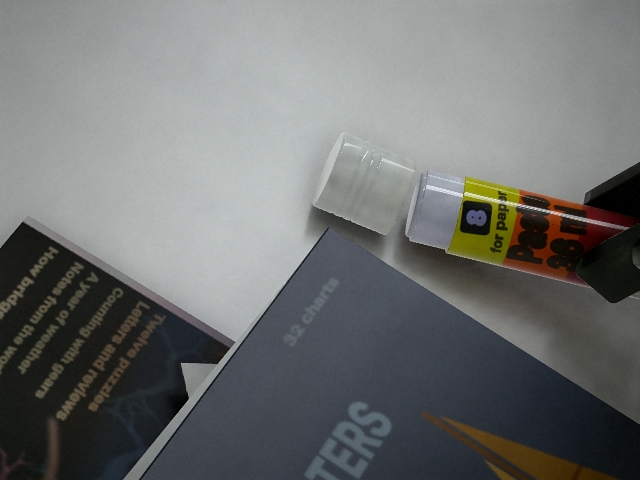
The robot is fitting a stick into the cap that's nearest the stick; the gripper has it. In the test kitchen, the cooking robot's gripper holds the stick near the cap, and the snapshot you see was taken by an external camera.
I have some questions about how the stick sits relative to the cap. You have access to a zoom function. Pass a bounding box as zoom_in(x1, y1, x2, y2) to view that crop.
zoom_in(280, 40, 630, 390)
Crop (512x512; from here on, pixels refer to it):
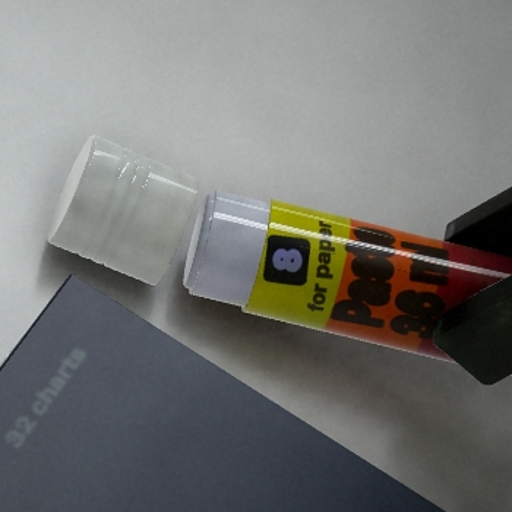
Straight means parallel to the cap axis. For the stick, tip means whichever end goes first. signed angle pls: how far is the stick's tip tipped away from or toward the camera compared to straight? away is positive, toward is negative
+4°
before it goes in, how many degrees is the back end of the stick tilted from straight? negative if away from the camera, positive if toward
+4°
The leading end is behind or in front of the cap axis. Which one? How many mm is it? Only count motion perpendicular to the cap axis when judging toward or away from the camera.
Unclear from this view: somewhere between 7 mm in front and 4 mm behind. I'd look again from closer, or from another side.
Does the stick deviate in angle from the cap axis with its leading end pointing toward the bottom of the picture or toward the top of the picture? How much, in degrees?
down, 9 deg
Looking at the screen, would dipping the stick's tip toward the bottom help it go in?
No
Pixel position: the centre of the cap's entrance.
[175, 232]
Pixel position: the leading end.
[194, 240]
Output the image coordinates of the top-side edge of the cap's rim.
[196, 182]
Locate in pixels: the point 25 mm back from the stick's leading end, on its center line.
[291, 263]
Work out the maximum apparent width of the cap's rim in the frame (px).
106 px
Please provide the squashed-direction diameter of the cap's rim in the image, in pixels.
16 px
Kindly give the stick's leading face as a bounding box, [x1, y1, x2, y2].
[182, 192, 206, 287]
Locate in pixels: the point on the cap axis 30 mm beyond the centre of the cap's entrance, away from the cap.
[284, 277]
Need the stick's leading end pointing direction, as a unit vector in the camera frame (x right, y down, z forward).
[-0.97, -0.24, -0.04]
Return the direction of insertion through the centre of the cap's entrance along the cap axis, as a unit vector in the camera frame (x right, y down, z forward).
[-0.92, -0.38, -0.12]
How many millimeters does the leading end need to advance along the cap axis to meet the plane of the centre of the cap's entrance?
5 mm
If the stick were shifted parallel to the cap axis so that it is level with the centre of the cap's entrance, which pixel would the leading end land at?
[175, 231]
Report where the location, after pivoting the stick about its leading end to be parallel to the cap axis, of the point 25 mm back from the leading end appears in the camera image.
[285, 278]
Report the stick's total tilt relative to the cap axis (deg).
10 deg
